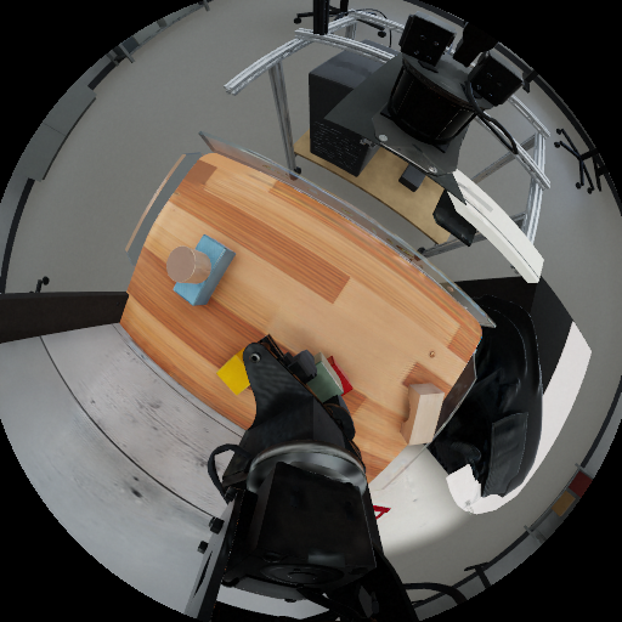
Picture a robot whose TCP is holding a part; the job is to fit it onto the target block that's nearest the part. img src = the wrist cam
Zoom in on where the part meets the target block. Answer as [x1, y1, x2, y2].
[240, 290, 380, 430]
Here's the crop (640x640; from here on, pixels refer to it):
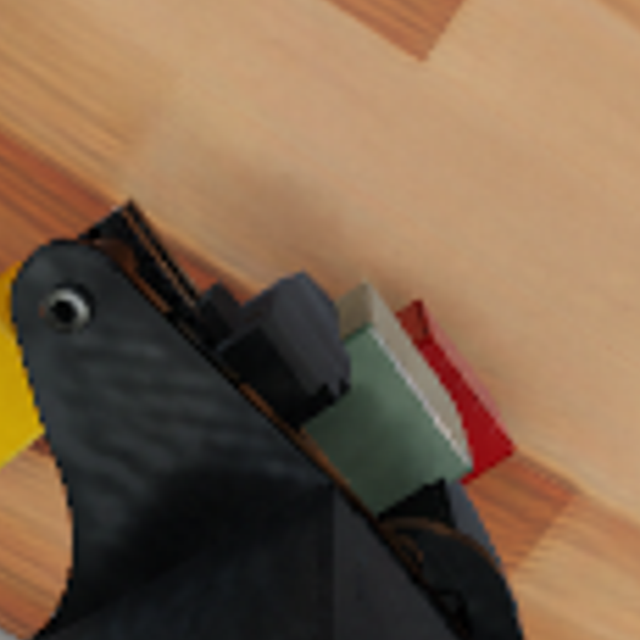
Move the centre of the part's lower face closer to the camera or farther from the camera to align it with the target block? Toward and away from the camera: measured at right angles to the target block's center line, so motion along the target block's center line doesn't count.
farther
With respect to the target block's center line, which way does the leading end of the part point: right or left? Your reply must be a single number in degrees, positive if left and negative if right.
-1
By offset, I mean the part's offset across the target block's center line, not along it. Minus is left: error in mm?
-11 mm
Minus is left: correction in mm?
11 mm
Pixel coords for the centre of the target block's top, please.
(412, 439)
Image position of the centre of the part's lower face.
(344, 386)
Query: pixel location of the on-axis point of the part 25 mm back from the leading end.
(344, 440)
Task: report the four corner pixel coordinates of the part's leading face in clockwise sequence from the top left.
(230, 365), (367, 277), (457, 406), (323, 488)
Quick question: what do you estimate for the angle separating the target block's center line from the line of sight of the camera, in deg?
23°
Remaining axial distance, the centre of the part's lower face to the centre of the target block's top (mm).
Can't tell exactly from this far: roughly 3 to 24 mm. A closer look would settle it.
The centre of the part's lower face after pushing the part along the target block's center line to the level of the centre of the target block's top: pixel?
(344, 372)
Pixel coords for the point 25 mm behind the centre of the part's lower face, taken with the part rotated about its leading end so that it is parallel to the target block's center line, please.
(346, 440)
